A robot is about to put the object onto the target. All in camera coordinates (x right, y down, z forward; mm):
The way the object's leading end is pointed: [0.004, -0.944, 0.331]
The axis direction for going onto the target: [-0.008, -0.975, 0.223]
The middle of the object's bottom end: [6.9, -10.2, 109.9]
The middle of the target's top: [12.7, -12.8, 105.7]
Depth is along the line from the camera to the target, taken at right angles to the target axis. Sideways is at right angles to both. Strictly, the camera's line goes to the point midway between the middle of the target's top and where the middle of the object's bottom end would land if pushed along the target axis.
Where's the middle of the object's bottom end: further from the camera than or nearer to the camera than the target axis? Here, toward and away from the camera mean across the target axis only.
Further
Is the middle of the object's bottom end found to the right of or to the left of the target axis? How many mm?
6.2 mm left
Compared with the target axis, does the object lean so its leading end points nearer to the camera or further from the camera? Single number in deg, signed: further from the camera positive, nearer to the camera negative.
7
